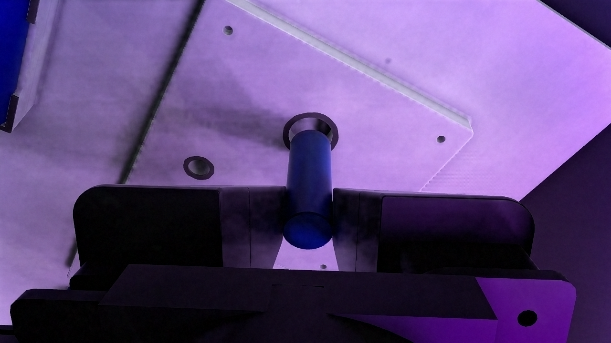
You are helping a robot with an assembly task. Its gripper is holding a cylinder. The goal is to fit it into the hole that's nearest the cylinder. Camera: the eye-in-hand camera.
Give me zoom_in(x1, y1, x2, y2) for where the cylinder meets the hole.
zoom_in(150, 80, 380, 310)
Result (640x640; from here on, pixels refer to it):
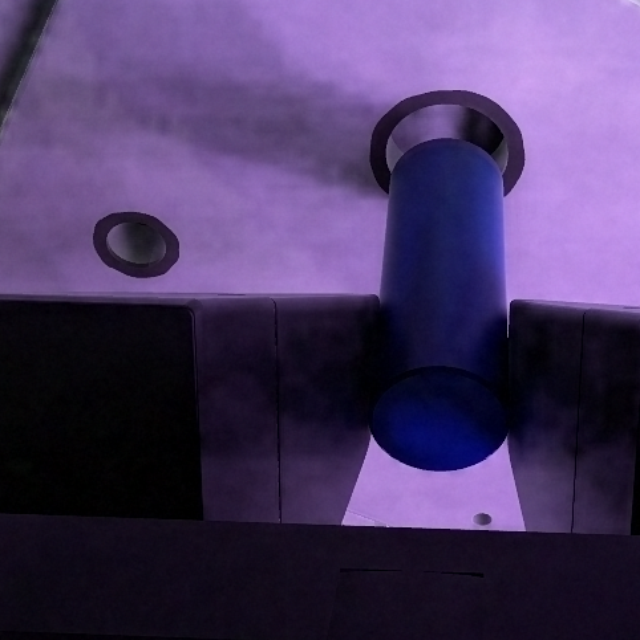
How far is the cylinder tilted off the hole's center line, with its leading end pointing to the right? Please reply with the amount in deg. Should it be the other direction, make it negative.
0
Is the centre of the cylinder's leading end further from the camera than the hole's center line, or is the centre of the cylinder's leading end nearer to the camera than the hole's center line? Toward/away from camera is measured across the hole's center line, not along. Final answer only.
further
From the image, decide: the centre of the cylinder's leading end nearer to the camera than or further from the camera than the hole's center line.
further
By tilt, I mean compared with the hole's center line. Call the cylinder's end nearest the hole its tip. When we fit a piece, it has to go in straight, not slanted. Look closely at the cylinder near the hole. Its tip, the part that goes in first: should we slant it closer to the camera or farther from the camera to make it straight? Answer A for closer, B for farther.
A
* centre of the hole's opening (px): (446, 155)
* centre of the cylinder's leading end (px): (446, 184)
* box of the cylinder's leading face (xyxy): [390, 136, 503, 231]
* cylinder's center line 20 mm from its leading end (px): (444, 269)
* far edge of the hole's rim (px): (445, 203)
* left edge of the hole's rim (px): (385, 154)
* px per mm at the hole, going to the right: 7.1
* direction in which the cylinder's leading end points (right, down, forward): [0.02, -0.58, 0.81]
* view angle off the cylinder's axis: 33 degrees
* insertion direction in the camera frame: [0.02, -0.64, 0.76]
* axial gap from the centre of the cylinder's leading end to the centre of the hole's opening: 3 mm
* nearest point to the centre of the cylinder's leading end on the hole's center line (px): (446, 168)
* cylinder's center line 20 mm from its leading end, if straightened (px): (444, 278)
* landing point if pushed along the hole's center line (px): (446, 171)
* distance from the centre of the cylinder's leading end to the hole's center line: 3 mm
